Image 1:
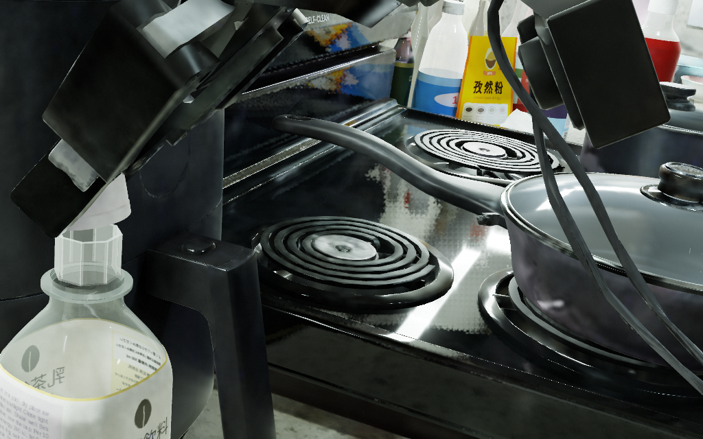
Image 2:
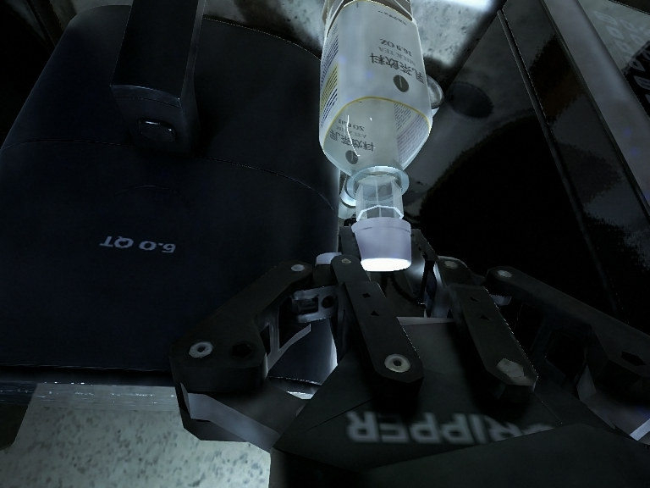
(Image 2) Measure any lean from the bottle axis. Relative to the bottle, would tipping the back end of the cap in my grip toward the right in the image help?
Yes

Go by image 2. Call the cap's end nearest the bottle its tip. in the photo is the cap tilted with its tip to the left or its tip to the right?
right

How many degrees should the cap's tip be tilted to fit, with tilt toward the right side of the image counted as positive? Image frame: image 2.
-2°

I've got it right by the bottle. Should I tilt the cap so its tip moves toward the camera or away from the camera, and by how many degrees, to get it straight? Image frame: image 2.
Tip away from the camera, 11°

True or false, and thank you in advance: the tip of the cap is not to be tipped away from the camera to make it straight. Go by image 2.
False

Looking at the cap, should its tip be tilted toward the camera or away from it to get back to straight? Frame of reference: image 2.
away
